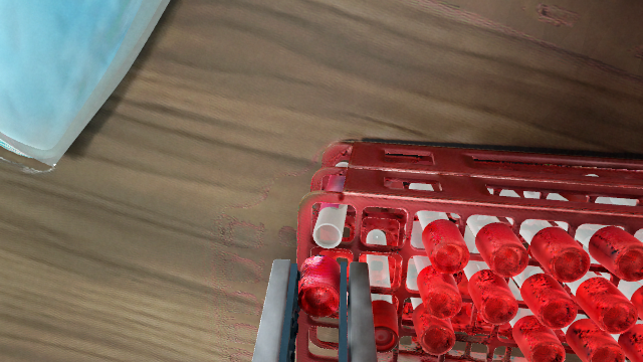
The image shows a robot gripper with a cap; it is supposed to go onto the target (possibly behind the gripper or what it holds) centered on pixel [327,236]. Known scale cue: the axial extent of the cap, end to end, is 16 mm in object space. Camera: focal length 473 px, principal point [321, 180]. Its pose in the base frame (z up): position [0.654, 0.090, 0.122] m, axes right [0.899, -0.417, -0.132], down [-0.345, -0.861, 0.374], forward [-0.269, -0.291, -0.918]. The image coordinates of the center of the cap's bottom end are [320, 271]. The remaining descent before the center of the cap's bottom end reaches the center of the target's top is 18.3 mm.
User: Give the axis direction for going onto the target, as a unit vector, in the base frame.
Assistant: [0.00, 0.00, -1.00]

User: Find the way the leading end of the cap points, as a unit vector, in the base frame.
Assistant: [-0.08, 0.06, -1.00]

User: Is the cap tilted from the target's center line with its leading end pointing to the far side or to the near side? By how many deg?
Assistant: 0 degrees

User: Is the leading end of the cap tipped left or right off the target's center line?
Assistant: left

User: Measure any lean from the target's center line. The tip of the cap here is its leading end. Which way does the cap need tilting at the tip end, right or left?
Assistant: Right

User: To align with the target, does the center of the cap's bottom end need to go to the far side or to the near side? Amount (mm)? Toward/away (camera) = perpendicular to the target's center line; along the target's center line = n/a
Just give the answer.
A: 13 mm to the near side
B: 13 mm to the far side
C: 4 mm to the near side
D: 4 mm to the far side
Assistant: C

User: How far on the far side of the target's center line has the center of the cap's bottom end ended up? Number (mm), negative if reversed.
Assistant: 4
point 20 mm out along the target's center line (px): [320, 264]
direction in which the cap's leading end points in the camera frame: [0.04, -0.40, 0.92]
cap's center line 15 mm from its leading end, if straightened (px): [314, 297]
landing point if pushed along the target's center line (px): [327, 245]
